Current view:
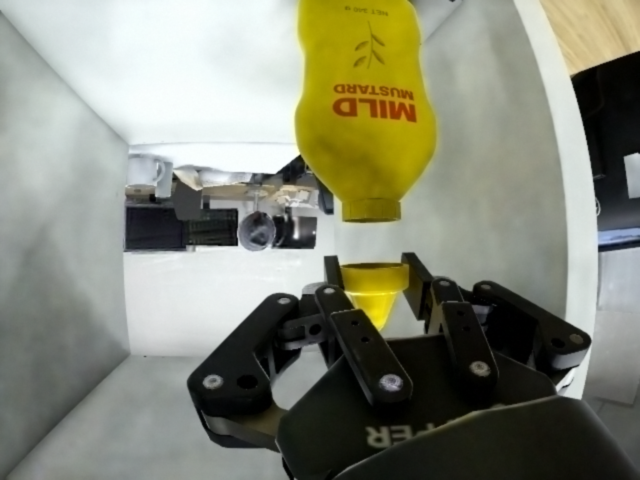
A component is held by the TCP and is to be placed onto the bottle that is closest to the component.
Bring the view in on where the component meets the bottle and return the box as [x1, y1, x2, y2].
[290, 200, 440, 350]
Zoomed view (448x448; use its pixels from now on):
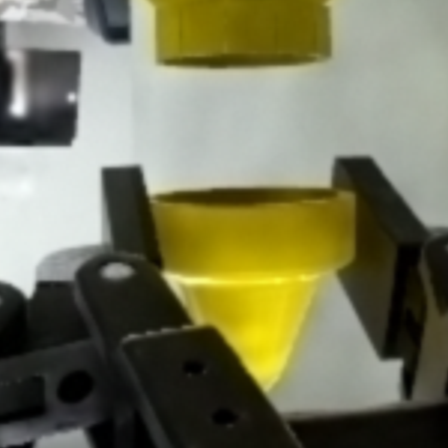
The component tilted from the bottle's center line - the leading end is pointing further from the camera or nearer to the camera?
Nearer
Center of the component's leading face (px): (246, 195)
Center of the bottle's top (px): (242, 61)
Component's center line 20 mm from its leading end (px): (247, 307)
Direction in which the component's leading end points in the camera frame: [-0.03, -1.00, 0.00]
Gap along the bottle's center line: 24.0 mm
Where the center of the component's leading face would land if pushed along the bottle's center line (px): (243, 58)
